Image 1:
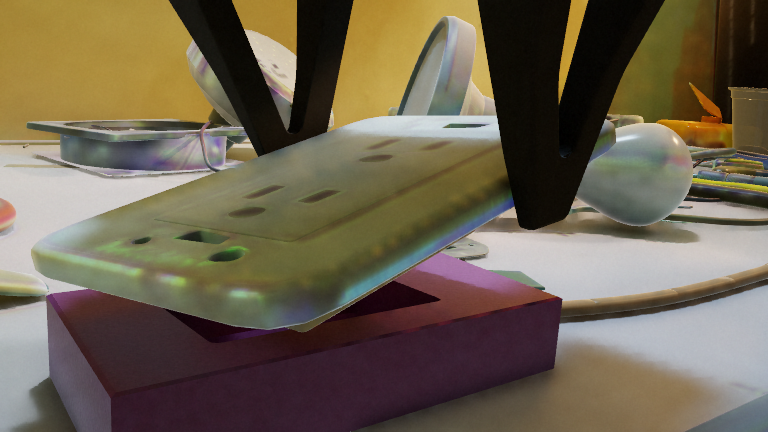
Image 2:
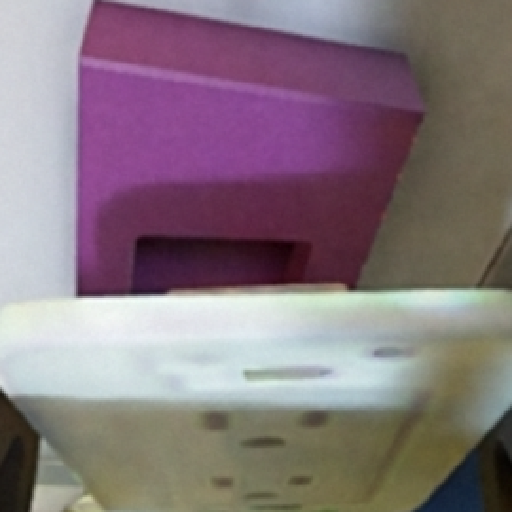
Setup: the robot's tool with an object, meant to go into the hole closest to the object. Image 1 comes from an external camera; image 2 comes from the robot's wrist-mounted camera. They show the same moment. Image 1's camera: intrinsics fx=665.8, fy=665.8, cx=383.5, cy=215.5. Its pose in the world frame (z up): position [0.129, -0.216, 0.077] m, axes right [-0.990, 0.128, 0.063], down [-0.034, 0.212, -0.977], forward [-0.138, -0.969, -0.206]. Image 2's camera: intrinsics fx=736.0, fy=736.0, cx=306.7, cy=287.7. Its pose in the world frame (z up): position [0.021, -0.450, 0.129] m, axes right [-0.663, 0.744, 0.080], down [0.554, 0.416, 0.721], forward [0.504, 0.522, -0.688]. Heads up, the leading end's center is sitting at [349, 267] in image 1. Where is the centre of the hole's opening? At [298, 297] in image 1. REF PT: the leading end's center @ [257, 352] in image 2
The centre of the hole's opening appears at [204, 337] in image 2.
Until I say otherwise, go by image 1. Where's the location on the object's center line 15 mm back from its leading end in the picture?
[338, 209]
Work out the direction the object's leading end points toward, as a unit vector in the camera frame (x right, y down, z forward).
[0.15, 0.93, 0.33]
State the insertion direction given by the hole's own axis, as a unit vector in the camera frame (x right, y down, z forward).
[-0.06, 0.98, 0.21]
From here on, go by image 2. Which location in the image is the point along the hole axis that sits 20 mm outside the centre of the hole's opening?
[202, 411]
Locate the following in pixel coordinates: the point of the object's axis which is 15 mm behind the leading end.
[254, 420]
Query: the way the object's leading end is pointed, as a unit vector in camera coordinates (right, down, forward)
[0.00, -0.87, 0.49]
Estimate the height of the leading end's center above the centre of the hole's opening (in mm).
10
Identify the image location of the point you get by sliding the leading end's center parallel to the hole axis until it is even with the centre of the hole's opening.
[255, 318]
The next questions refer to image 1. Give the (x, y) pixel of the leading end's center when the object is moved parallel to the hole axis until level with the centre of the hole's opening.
[347, 305]
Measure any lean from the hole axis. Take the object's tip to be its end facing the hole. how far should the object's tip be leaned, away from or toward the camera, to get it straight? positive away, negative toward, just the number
-7°
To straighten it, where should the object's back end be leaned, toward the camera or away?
It should be leaned away from the camera.
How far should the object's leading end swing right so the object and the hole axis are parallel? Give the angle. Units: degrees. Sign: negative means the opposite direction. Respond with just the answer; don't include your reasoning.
-13
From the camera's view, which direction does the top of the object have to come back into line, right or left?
Right
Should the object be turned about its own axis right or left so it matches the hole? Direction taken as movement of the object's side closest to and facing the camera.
Left
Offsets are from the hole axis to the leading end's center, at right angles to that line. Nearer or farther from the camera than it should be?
nearer
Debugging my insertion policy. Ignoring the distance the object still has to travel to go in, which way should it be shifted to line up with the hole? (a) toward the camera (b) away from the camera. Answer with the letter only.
b
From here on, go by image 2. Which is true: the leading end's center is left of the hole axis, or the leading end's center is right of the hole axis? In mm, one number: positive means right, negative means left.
11
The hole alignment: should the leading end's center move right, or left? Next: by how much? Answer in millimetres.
11 mm left
